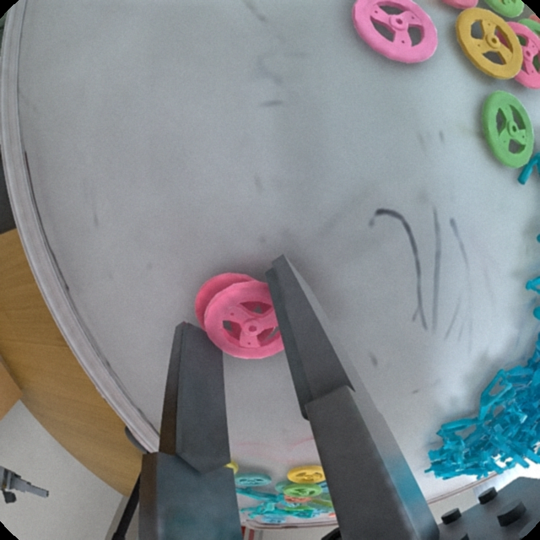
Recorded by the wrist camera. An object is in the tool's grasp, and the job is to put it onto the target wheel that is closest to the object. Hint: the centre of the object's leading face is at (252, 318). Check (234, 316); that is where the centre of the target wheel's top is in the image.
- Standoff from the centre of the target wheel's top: 0.50 cm

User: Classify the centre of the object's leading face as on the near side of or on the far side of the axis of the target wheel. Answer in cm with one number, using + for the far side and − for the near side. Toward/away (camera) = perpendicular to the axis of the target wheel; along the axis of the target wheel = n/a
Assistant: -0.48
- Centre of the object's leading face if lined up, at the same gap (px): (231, 324)
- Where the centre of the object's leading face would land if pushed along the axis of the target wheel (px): (254, 311)

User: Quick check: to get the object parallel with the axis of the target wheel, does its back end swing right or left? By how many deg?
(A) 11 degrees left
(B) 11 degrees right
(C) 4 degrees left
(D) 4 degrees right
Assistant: A

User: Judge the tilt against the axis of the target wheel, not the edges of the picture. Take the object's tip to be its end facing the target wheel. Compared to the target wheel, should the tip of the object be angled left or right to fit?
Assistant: Right.
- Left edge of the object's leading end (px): (206, 309)
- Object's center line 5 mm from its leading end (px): (252, 328)

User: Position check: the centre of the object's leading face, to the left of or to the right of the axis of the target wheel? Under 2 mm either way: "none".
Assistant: Right

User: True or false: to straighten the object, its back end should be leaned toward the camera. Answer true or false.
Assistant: true

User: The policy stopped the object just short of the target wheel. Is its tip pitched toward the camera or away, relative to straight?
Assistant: Its tip is pitched toward the camera.
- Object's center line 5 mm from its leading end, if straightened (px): (249, 327)
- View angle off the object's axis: 39 degrees
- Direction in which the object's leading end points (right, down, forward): [-0.08, -0.47, 0.88]
